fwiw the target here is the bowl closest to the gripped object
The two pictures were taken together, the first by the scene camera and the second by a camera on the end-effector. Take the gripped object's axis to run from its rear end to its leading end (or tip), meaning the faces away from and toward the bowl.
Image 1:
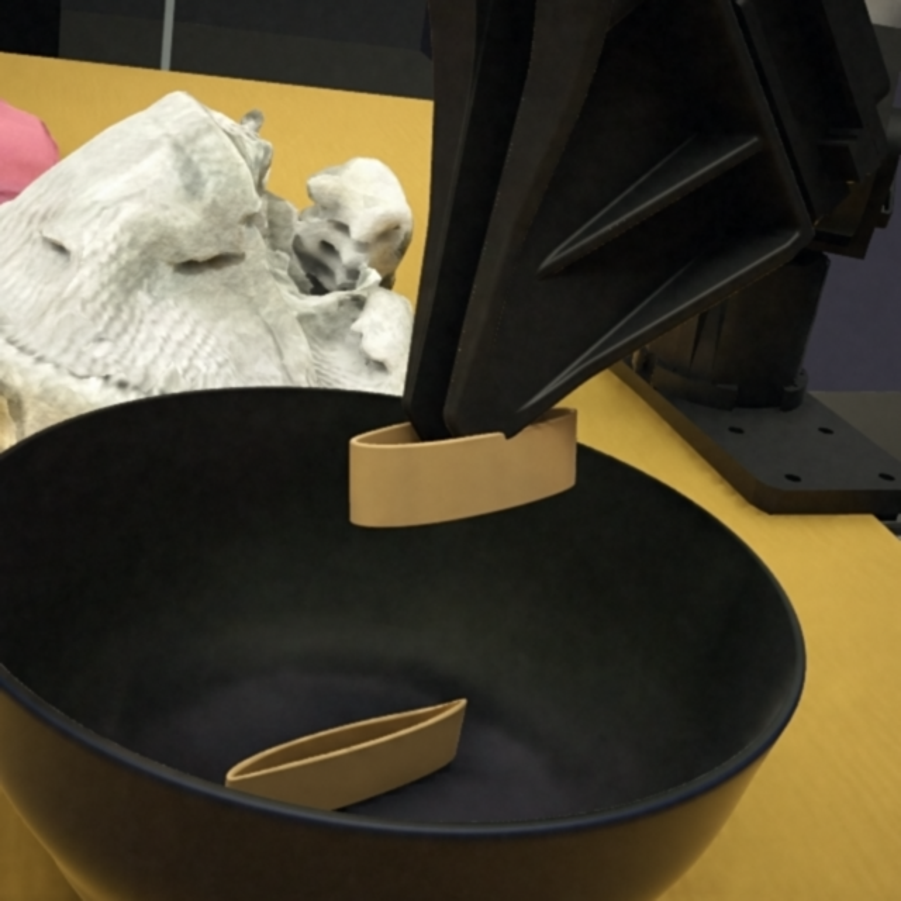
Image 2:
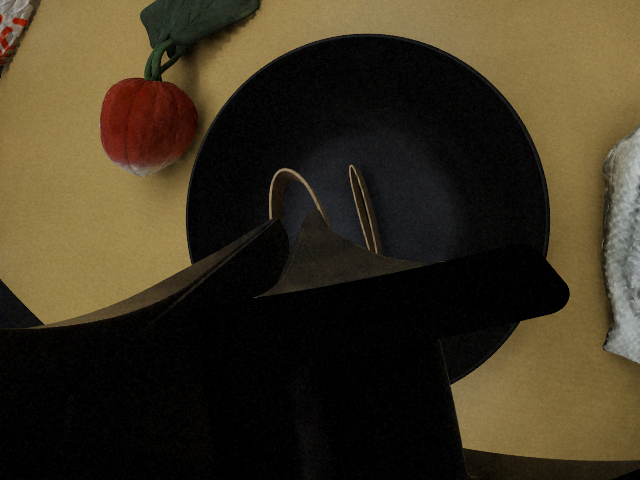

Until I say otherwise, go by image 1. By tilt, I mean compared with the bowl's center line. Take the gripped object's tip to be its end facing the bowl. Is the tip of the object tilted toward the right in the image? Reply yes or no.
yes
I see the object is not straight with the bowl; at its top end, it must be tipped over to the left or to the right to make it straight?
It must be tipped to the right.
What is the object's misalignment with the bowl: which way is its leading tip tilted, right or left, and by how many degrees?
Right, 9 degrees
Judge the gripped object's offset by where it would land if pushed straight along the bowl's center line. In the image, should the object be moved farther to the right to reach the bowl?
No
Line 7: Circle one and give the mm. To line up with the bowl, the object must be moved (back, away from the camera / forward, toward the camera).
Back, away from the camera, 3.0 mm
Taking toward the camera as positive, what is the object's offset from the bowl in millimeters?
3.0 mm
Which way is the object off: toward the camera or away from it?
Toward the camera, 3.0 mm.
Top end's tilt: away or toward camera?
away
